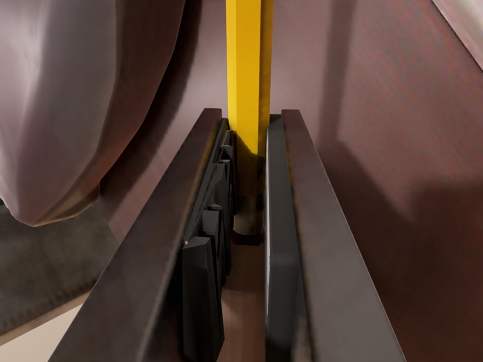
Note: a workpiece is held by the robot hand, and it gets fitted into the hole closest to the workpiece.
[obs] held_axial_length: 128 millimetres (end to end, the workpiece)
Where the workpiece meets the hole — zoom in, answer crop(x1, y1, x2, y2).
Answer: crop(180, 120, 340, 280)
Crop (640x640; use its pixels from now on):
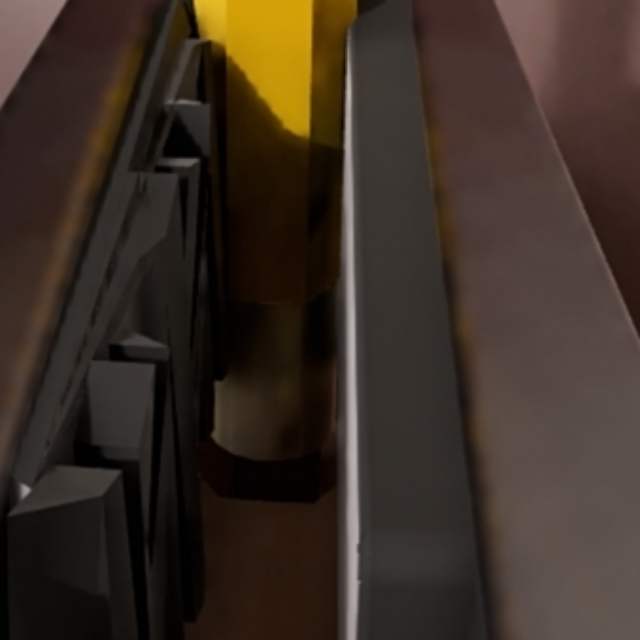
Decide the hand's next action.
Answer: It's lined up and straight, so guide it straight in.
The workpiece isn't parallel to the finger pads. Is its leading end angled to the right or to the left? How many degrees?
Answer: right, 0.1°
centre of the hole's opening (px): (272, 449)
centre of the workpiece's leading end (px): (270, 422)
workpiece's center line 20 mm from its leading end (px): (273, 95)
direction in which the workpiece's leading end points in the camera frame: [0.00, 0.87, 0.49]
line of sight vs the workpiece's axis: 54.3°
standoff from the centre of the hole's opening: 2.0 mm
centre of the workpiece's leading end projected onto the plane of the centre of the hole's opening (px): (270, 450)
